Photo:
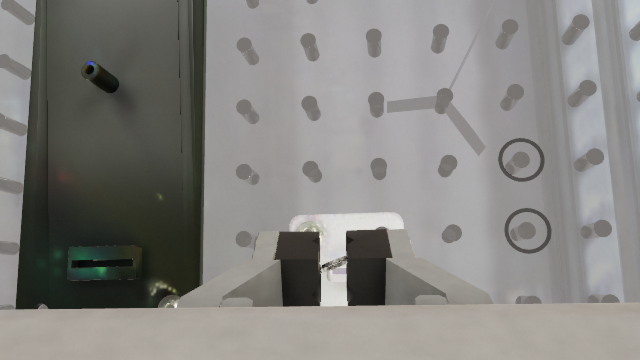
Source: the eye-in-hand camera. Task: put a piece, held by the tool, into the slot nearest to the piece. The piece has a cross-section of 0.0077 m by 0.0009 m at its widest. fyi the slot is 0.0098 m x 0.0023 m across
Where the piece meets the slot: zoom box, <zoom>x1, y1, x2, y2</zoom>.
<zoom>290, 230, 390, 330</zoom>
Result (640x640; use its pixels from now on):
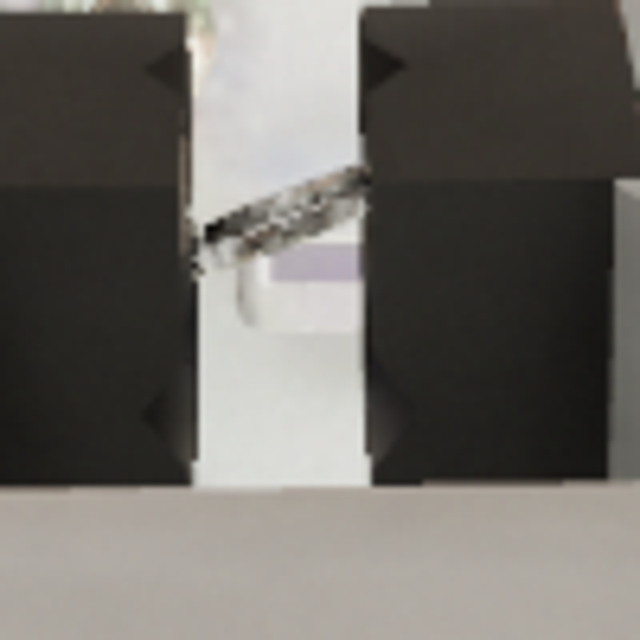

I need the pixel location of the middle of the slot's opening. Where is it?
(352, 261)

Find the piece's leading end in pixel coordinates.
(281, 239)

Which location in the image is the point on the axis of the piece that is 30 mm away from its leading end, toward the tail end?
(280, 209)

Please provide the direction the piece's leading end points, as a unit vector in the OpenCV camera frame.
[0.03, 0.18, 0.98]

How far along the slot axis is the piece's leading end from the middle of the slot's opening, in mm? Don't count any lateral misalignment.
Hard to tell when looking along the axis: probably 28 to 49 mm. A side view would settle it.

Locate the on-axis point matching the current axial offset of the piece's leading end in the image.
(292, 248)

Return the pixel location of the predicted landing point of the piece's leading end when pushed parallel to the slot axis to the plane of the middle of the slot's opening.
(343, 254)

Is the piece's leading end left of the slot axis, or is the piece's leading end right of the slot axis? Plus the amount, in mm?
left, 0.5 mm

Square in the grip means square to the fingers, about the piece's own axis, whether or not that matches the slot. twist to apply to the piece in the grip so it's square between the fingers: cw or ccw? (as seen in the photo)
cw

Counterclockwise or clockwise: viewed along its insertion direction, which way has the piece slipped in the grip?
It has slipped counterclockwise in the grip.

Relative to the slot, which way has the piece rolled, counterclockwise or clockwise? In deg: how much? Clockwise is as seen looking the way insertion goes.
counterclockwise, 20 degrees

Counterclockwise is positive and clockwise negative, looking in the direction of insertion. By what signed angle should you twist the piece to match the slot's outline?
-20°

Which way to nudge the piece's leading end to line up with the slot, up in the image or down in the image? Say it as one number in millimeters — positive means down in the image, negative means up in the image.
0.4

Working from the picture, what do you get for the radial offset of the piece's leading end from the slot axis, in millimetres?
0.6 mm
